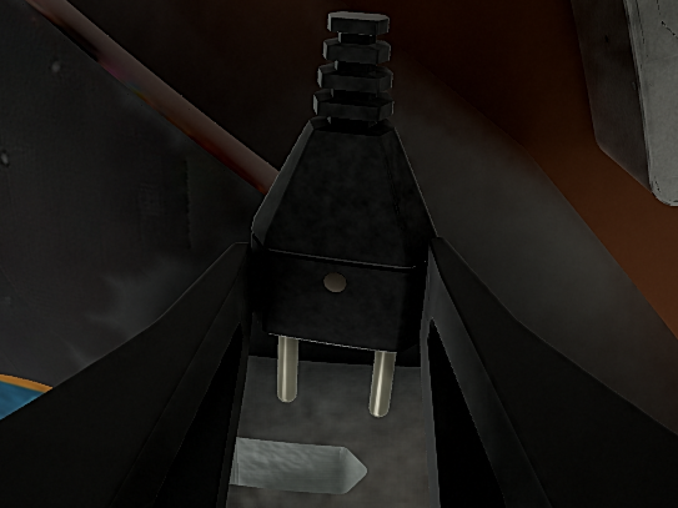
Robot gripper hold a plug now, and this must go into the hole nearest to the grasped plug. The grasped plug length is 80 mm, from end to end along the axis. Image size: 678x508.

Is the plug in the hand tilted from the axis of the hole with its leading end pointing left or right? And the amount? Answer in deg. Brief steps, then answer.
Leading end at [331, 407]
50 mm back along its center line: [347, 190]
If it were straight, that would be at [351, 190]
The difference has a component of 4.1 px left
At about 5.8 px/mm, that's 4.1 / 5.8 = 0.7 mm
Its back end leans asin(0.7 / 50) = 1° that way, so its leading end points right
Final answer: 1 degree right

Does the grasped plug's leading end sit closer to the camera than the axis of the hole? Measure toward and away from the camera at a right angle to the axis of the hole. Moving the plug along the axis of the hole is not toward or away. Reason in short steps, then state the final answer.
Leading end at [331, 407], hole at [285, 465]
Gap along the axis ≈ 17.2 mm
Pushed straight in, it lands at [326, 462]
Its miss has a component of 6.3 px farther from the camera
Scale that way ≈ 3.13 px/mm
Offset = 6.3 / 3.13 = 2.0 mm
Final answer: no
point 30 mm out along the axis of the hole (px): [290, 364]
